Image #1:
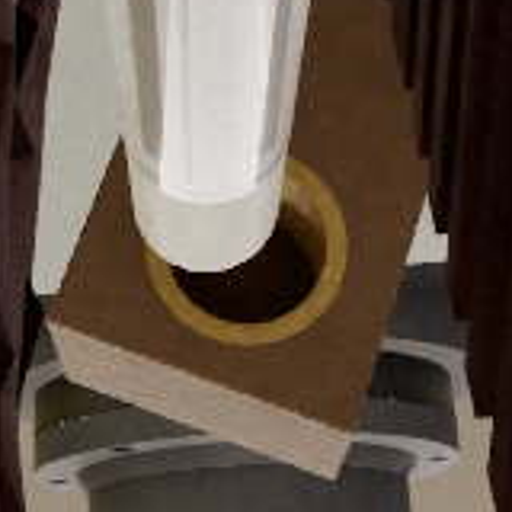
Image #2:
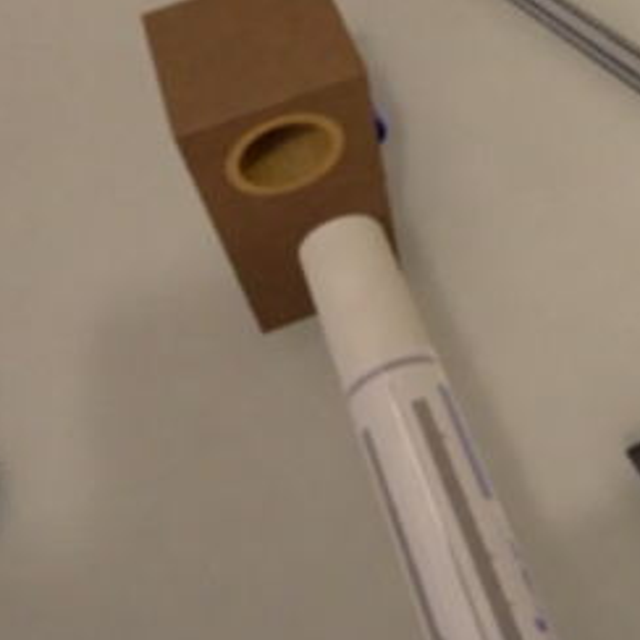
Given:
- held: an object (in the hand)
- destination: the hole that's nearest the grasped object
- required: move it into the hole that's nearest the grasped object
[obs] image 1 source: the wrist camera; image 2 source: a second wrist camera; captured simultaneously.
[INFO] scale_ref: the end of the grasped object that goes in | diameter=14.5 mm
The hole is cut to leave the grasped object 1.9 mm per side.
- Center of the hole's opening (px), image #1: [246, 242]
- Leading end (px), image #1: [206, 201]
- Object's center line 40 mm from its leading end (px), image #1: [206, 51]
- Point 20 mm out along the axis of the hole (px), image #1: [250, 187]
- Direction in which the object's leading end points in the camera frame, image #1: [0.02, 0.47, 0.88]
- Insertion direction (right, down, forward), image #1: [0.02, 0.48, 0.88]
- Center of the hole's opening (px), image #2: [285, 155]
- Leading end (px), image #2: [339, 240]
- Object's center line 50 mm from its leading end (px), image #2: [458, 555]
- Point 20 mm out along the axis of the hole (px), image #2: [318, 244]
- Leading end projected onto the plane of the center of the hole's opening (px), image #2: [299, 137]
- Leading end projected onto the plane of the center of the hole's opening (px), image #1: [206, 263]
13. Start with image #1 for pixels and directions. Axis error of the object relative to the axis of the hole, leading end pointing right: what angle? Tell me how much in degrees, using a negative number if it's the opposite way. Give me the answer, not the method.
0
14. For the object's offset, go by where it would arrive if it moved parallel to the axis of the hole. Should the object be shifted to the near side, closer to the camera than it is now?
No
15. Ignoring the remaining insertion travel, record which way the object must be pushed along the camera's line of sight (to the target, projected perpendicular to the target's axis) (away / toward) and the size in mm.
Away, 3 mm
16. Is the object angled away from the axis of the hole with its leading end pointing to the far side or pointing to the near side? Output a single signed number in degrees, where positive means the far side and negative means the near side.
1
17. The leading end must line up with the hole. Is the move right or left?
Right
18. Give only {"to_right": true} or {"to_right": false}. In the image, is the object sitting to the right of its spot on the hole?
{"to_right": false}
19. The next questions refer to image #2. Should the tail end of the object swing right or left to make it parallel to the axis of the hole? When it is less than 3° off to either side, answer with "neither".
neither
